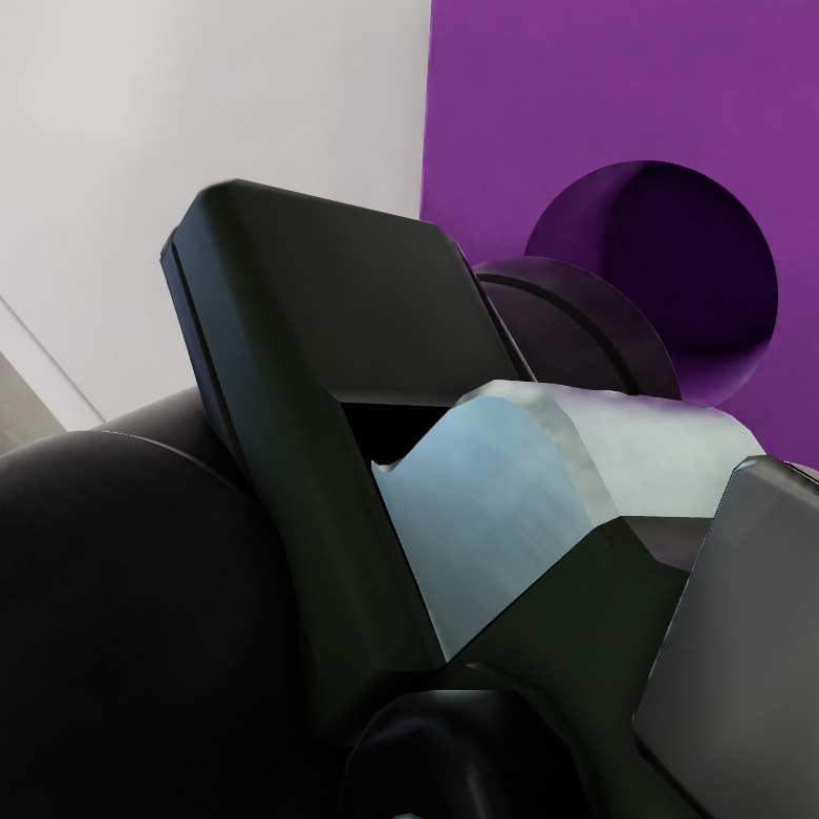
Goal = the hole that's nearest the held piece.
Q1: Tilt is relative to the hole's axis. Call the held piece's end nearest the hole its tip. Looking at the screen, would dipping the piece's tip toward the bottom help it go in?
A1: Yes

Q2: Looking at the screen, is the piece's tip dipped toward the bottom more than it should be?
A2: No

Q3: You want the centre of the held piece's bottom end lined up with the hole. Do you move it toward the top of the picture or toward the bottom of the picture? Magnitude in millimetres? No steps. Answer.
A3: up, 7.4 mm

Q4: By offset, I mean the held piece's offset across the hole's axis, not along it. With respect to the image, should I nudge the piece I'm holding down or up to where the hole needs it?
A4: up

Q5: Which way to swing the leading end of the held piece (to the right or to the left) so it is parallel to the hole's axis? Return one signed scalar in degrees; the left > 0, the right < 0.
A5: 4

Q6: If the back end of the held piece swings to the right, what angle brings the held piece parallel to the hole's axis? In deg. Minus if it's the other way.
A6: 4
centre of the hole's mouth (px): (643, 294)
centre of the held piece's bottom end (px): (542, 402)
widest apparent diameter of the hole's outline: 265 px
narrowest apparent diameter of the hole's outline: 253 px
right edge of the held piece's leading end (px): (689, 422)
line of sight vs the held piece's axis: 30 deg
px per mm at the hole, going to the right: 7.9
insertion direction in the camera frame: [0.39, -0.20, 0.90]
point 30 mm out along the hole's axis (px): (565, 347)
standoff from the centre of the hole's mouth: 25.2 mm
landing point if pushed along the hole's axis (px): (610, 349)
